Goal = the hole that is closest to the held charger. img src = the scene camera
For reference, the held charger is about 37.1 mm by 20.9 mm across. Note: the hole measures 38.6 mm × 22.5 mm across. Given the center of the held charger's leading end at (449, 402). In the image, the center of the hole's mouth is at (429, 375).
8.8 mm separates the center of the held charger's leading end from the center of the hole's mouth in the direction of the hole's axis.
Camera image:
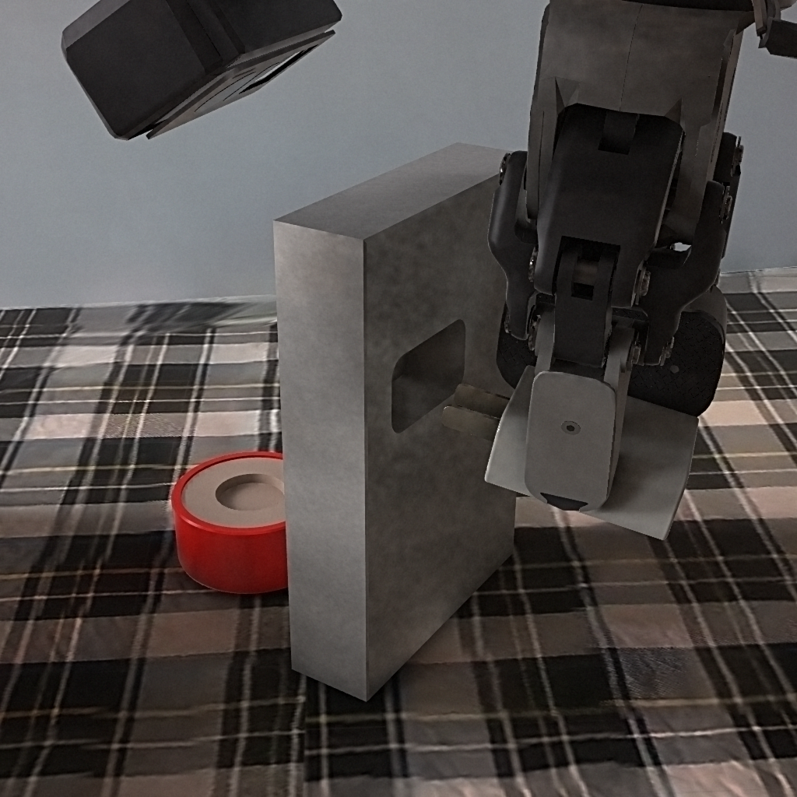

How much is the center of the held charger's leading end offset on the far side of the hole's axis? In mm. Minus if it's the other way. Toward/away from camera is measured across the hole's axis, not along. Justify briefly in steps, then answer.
Leading end at (449, 402), hole at (429, 375)
Gap along the axis ≈ 8.8 mm
Pushed straight in, it lands at (420, 394)
Its miss has a component of 3.3 px nearer to the camera
Scale that way ≈ 1.7 px/mm
Offset = 3.3 / 1.7 = 1.9 mm
=> -1.9
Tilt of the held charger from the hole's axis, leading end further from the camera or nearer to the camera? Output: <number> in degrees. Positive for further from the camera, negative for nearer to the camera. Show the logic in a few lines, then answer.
If it were straight, the held charger would be seen about 64° from end-on
It's seen about 83° from end-on
Its tail end leans 83 - 64 = 19° further from the camera, so its leading end points nearer to the camera
=> -19
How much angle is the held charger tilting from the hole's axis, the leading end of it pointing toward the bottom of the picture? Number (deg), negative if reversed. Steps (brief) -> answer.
Leading end at (449, 402)
50 mm back along its center line: (631, 461)
If it were straight, that would be at (624, 452)
The difference has a component of 7.3 px toward the bottom of the picture
At about 3.95 px/mm, that's 7.3 / 3.95 = 1.8 mm
Its tail end leans asin(1.8 / 50) = 2° that way, so its leading end points toward the top of the picture
=> -2
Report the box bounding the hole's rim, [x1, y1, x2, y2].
[391, 313, 466, 439]
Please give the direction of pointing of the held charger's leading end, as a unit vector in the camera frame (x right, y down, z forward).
[-0.94, -0.30, 0.17]
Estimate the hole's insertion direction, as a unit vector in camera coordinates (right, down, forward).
[-0.84, -0.24, 0.48]
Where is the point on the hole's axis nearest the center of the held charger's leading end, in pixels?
(458, 382)
